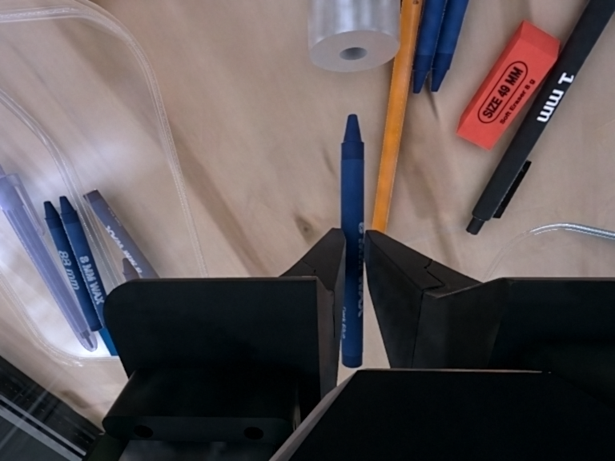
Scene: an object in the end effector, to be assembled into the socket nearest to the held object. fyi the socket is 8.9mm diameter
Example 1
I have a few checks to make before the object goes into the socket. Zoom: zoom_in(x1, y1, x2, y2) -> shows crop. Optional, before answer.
zoom_in(260, 0, 450, 190)
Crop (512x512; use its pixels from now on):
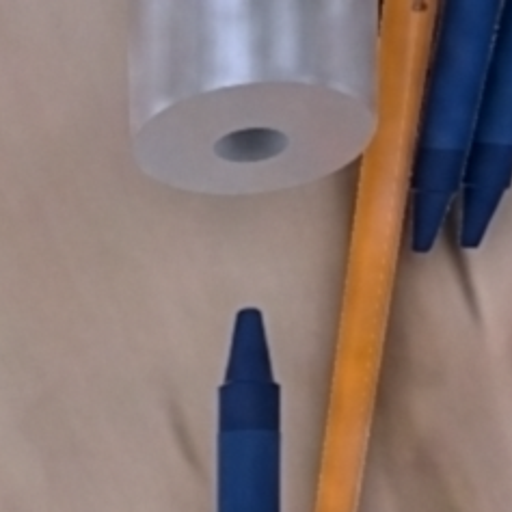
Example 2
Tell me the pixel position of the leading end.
[249, 309]
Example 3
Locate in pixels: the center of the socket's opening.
[250, 145]
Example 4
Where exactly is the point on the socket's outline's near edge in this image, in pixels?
[250, 127]
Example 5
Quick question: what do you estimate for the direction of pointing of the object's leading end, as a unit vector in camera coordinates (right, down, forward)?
[-0.02, -0.99, -0.13]
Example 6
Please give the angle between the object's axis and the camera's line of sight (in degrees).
77°
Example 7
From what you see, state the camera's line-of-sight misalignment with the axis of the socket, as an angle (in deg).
67°
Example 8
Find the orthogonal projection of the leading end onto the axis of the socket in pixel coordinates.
[252, 305]
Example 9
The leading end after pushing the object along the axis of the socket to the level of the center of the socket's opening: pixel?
[247, 152]
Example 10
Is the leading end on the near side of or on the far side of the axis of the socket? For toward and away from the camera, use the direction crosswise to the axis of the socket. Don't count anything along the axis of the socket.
far side
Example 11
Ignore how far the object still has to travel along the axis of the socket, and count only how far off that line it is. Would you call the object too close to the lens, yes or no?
No
